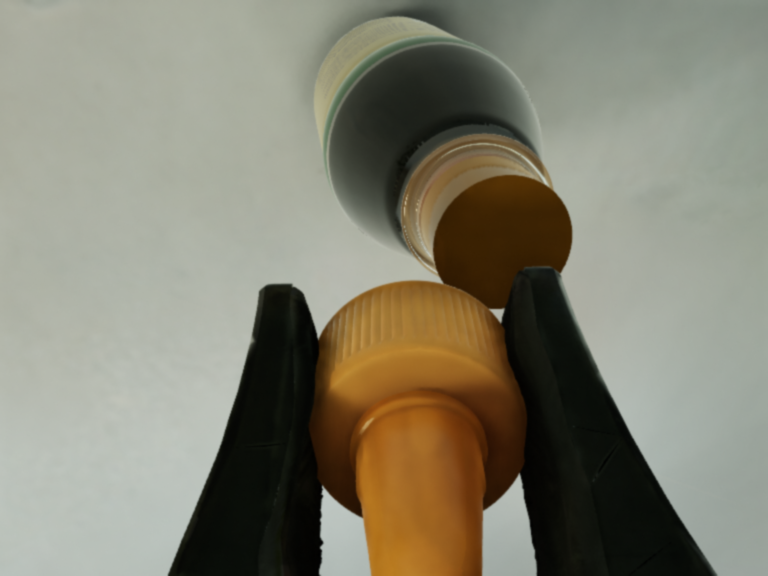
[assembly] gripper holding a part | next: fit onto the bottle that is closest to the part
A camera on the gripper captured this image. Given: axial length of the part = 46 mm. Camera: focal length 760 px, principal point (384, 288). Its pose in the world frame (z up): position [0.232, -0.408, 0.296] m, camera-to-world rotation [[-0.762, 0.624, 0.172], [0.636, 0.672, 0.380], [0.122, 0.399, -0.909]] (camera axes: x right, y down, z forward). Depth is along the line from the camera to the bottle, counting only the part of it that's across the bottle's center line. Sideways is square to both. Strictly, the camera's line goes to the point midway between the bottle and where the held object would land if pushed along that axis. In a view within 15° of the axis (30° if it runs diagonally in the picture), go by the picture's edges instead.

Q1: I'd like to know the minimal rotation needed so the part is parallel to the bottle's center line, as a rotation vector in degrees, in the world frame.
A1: [-4, -6, 0]

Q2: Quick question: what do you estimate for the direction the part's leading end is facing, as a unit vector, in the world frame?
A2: [-0.10, 0.07, -0.99]

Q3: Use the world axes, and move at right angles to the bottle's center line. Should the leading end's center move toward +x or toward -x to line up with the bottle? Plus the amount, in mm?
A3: -x, 22.5 mm

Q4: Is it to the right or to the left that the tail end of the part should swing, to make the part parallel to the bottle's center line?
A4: right

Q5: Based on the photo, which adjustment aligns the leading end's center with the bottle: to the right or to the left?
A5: right

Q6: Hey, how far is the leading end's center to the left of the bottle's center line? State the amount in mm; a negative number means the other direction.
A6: 22.6

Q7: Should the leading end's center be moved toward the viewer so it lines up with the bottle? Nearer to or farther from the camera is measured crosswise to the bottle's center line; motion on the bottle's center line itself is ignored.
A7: yes

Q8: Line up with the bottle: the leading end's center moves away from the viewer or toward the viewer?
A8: toward

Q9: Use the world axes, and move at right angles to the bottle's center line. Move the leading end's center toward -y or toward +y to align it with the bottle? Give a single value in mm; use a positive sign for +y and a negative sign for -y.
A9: 3.3

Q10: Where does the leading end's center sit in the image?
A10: (412, 369)

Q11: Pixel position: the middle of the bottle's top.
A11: (503, 244)

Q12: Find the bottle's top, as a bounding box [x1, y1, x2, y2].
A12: [432, 174, 572, 309]

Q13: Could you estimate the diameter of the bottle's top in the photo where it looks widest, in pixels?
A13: 144 px

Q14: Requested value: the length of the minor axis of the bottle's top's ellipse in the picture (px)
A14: 127 px

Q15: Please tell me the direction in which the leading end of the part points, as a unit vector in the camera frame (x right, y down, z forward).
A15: [0.00, -0.42, 0.91]

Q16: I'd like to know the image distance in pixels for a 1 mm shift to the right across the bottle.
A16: 5.7

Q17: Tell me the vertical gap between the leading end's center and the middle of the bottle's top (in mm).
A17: 21.3 mm

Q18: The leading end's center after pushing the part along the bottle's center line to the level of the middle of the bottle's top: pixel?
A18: (394, 311)

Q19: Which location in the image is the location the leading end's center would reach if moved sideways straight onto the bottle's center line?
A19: (540, 293)

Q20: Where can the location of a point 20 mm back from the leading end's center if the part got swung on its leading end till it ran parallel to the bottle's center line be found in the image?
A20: (436, 445)

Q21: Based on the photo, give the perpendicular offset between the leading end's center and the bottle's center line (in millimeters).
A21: 22.7 mm
